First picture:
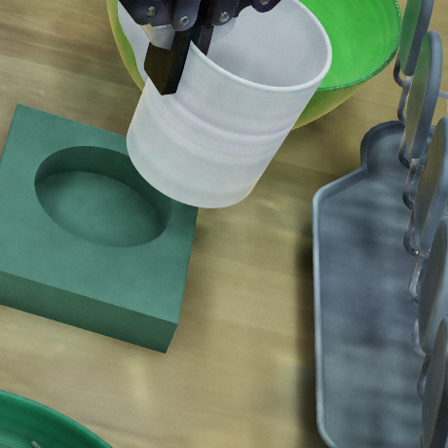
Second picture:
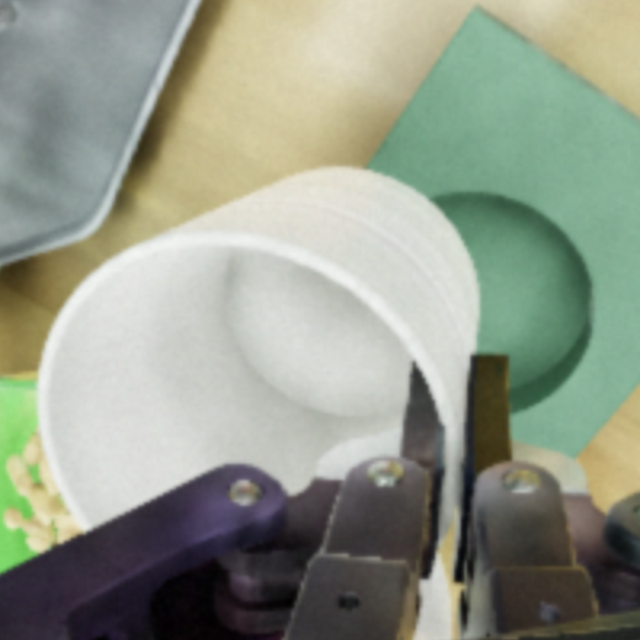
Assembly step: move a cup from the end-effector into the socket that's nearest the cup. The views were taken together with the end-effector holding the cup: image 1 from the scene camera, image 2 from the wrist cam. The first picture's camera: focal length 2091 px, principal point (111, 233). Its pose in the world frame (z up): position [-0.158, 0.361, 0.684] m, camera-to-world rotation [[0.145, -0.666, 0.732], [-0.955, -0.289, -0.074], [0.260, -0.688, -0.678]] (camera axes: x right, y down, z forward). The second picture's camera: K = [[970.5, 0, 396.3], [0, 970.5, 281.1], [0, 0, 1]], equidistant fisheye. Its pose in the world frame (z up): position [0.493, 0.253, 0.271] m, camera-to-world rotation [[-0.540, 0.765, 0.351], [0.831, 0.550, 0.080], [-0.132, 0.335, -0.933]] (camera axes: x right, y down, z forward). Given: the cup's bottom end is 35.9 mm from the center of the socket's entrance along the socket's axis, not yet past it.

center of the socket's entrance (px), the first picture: (103, 195)
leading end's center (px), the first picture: (190, 158)
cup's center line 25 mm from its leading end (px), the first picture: (209, 121)
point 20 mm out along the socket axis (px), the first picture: (114, 165)
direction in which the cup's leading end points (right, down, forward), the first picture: [-0.31, 0.65, 0.69]
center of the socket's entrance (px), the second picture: (472, 310)
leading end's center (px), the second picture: (345, 298)
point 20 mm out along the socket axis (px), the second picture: (467, 338)
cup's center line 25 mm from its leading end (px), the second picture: (321, 333)
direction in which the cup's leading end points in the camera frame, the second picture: [0.16, -0.28, 0.94]
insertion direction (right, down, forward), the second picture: [0.13, -0.33, 0.93]
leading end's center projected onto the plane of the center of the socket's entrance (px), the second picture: (369, 252)
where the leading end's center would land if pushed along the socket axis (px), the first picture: (169, 211)
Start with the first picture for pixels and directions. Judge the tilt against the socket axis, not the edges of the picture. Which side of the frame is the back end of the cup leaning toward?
Right
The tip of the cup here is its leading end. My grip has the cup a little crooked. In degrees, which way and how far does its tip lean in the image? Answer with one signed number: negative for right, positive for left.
3°
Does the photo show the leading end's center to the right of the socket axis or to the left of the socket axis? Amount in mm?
32 mm right
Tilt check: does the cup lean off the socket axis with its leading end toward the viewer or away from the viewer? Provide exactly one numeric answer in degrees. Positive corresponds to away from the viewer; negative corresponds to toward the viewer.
1
